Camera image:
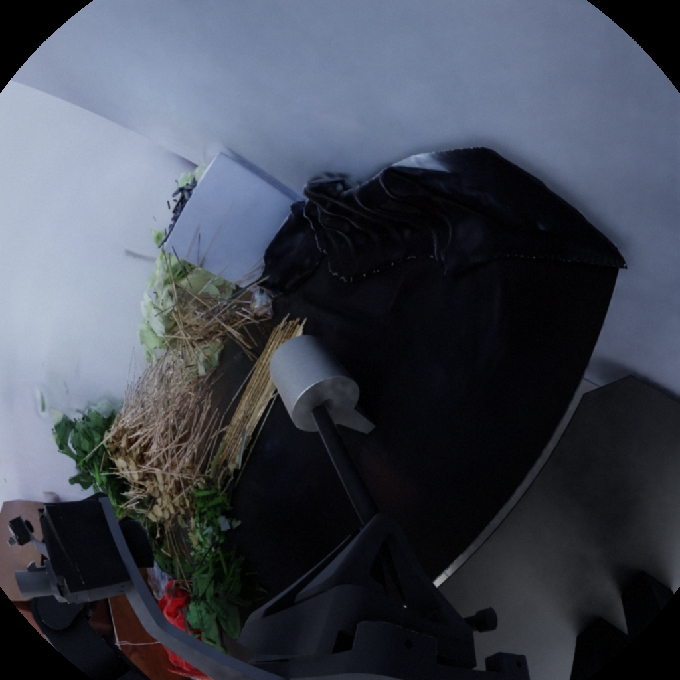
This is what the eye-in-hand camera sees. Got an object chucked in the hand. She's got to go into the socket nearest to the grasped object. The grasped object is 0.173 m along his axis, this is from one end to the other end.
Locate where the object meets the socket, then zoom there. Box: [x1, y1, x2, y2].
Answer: [260, 380, 360, 480]
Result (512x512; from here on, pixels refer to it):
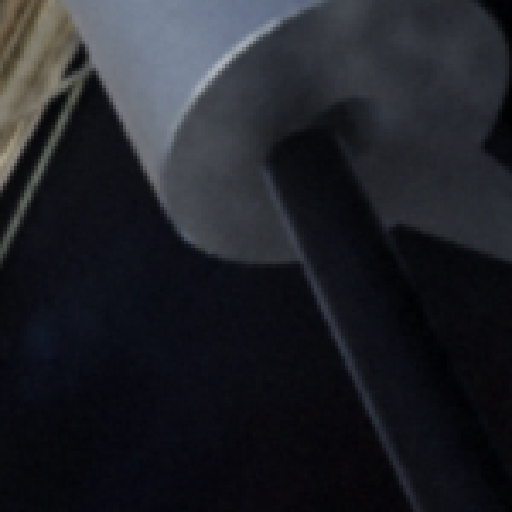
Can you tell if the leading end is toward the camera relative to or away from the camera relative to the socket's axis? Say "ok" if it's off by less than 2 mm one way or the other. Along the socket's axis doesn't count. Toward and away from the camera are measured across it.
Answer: toward
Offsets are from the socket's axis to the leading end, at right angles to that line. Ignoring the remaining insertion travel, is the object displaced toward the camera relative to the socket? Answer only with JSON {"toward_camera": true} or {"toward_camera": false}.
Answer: {"toward_camera": true}
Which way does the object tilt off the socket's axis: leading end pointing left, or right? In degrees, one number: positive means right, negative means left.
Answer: 5
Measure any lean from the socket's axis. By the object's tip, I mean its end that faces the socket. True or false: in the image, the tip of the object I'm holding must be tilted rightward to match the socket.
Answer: False
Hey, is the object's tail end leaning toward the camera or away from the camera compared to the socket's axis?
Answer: toward
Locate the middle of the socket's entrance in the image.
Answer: (343, 134)
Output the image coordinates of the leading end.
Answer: (303, 159)
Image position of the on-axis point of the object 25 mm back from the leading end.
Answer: (364, 291)
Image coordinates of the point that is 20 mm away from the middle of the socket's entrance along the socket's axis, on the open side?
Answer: (405, 228)
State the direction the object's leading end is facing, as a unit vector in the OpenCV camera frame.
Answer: [-0.36, -0.52, 0.77]
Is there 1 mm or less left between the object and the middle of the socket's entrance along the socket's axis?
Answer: no
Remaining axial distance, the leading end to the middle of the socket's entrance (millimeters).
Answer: 5.7 mm
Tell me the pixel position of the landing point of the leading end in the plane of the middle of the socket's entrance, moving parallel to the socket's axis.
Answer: (287, 133)
